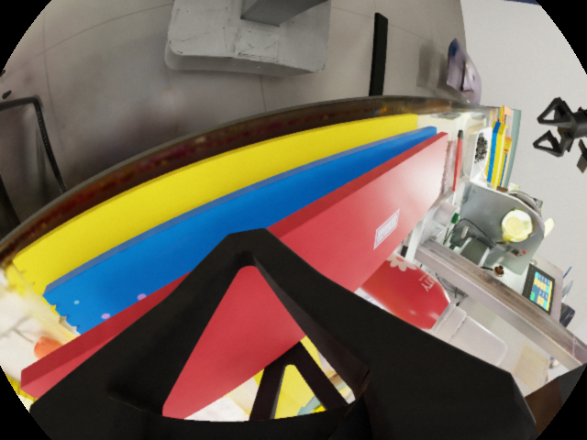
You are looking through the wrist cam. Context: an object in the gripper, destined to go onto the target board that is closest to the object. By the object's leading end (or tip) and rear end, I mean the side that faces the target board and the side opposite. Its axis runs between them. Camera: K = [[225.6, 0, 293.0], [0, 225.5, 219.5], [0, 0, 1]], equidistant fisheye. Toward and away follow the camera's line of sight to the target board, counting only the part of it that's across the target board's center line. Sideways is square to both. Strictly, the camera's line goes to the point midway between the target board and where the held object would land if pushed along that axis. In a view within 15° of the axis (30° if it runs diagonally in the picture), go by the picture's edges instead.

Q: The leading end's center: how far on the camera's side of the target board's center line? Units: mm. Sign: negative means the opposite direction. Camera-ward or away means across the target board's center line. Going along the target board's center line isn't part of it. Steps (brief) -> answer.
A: Leading end at (352, 239), target board at (317, 223)
Gap along the axis ≈ 27.4 mm
Pushed straight on, it lands at (322, 220)
Its miss has a component of 3.2 px away from the camera
Scale that way ≈ 1.04 px/mm
Offset = 3.2 / 1.04 = 3.1 mm
Final answer: -3.1

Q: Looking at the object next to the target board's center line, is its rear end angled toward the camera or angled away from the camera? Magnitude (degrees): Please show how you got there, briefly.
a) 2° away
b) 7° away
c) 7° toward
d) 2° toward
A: If it were straight, the object would be seen about 57° from end-on
It's seen about 64° from end-on
Its rear end leans 64 - 57 = 7° away from the camera, so its leading end points toward the camera
Final answer: b

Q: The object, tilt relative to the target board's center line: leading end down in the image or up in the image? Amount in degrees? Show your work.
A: Leading end at (352, 239)
10 mm back along its center line: (366, 247)
If it were straight, that would be at (365, 248)
The difference has a component of 1.8 px up in the image
At about 1.83 px/mm, that's 1.8 / 1.83 = 1.0 mm
Its rear end leans asin(1.0 / 10) = 6° that way, so its leading end points down in the image
Final answer: Down, 6°

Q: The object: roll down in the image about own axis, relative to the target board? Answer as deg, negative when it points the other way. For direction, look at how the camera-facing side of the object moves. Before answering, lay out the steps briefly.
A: Across its leading end, its midline runs from (349, 282) to (354, 179)
Matched to the target board, that would run from (350, 281) to (353, 179)
So it's rolled about 1° up in the image
Final answer: -1

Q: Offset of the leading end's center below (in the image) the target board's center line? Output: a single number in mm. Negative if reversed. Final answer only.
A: -3.4

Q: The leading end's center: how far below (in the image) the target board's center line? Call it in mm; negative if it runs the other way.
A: -3.4
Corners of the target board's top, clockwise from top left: (41, 295), (437, 126), (430, 190), (120, 366)
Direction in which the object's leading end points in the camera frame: [-0.65, -0.36, 0.67]
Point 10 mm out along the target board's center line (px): (327, 229)
